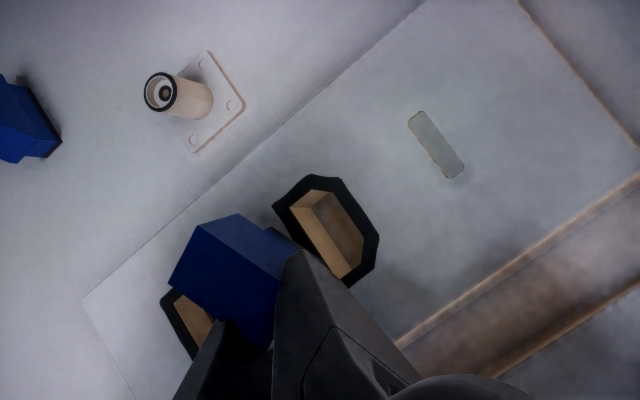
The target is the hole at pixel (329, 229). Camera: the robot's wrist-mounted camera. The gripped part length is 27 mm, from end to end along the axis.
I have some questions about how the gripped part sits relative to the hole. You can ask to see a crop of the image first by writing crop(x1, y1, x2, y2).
crop(190, 130, 460, 400)
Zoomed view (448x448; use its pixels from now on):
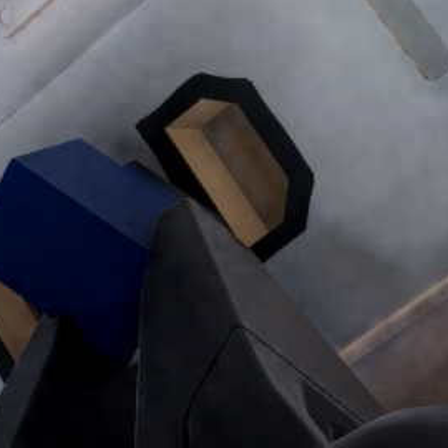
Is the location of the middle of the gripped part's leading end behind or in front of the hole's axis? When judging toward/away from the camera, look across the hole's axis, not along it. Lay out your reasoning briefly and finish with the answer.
Leading end at x=163, y=215, hole at x=232, y=165
Gap along the axis ≈ 3.5 mm
Pushed straight in, it lands at x=175, y=213
Its miss has a component of 61.6 px away from the viewer
Scale that way ≈ 7.47 px/mm
Offset = 61.6 / 7.47 = 8.2 mm
Answer: Behind
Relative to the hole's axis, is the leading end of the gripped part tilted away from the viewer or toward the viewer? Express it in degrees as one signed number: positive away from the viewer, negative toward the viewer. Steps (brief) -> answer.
Leading end at x=163, y=215
20 mm back along its center line: x=94, y=250
If it were straight, that would be at x=81, y=227
The difference has a component of 10.2 px toward the viewer
At about 8.31 px/mm, that's 10.2 / 8.31 = 1.2 mm
Its back end leans asin(1.2 / 20) = 3° that way, so its leading end points away from the viewer
Answer: +3
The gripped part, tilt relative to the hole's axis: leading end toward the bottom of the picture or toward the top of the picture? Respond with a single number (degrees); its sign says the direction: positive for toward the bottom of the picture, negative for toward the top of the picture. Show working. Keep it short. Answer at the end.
Leading end at x=163, y=215
20 mm back along its center line: x=94, y=250
If it were straight, that would be at x=81, y=227
The difference has a component of 23.6 px toward the bottom of the picture
At about 9.51 px/mm, that's 23.6 / 9.51 = 2.5 mm
Its back end leans asin(2.5 / 20) = 7° that way, so its leading end points toward the top of the picture
Answer: -7
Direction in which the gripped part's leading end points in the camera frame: [0.32, -0.10, 0.94]
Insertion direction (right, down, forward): [0.39, 0.01, 0.92]
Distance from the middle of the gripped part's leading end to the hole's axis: 9.7 mm
